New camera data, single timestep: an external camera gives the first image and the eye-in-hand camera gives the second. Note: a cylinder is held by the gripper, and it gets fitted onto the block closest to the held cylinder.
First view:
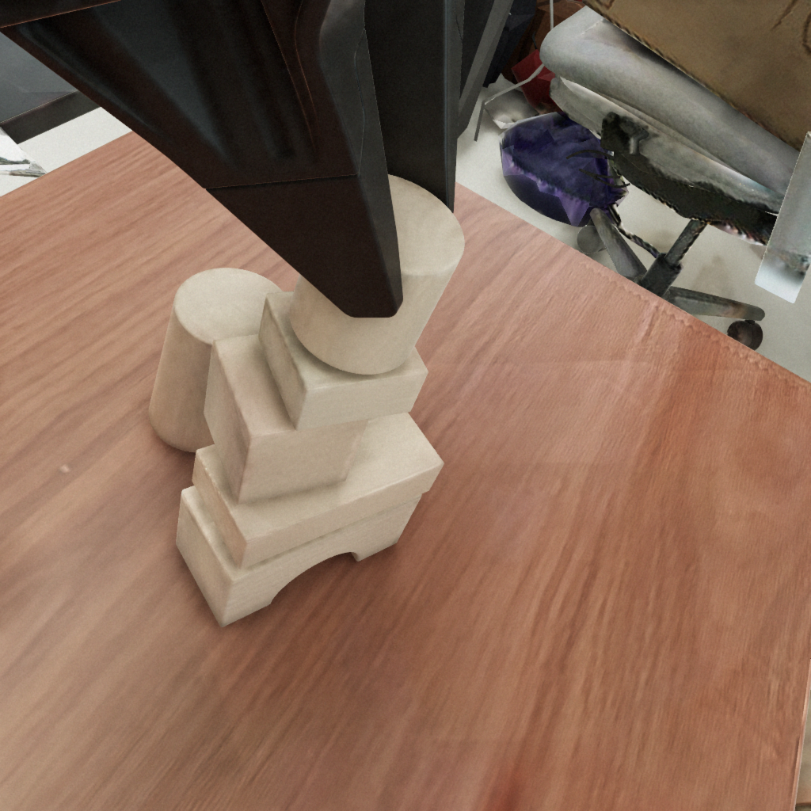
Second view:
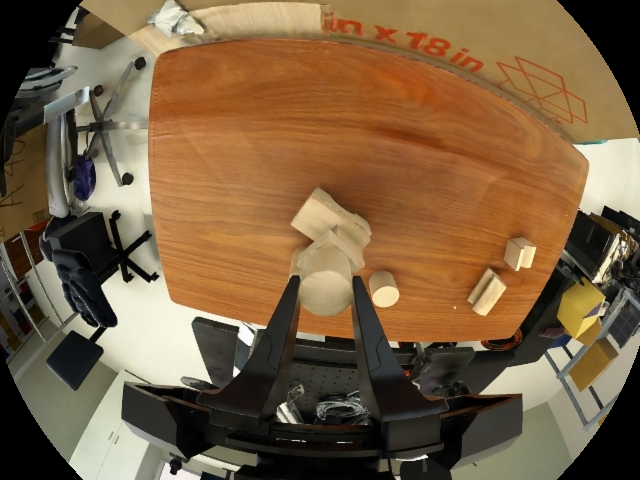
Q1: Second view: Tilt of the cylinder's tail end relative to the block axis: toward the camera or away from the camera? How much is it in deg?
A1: Toward, 4 degrees
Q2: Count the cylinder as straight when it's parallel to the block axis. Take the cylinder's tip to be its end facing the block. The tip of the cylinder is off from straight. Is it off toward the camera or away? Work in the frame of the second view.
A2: away
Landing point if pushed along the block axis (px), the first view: (350, 331)
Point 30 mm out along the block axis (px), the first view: (380, 225)
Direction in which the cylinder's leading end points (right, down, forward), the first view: [-0.34, 0.58, 0.74]
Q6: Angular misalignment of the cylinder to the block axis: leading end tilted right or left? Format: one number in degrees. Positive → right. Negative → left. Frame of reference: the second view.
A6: 0
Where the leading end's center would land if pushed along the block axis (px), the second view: (327, 266)
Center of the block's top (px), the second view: (327, 266)
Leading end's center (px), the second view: (327, 268)
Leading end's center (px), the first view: (352, 324)
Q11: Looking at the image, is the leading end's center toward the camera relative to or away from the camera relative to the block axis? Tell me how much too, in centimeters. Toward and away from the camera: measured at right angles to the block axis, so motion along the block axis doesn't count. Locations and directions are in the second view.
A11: Toward, 0.05 cm
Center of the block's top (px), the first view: (347, 331)
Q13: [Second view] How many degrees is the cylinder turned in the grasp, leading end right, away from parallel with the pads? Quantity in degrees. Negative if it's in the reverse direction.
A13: 0
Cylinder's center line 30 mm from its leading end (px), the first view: (397, 222)
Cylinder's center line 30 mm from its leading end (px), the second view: (326, 295)
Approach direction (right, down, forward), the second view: [0.05, -0.43, 0.90]
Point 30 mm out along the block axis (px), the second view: (326, 296)
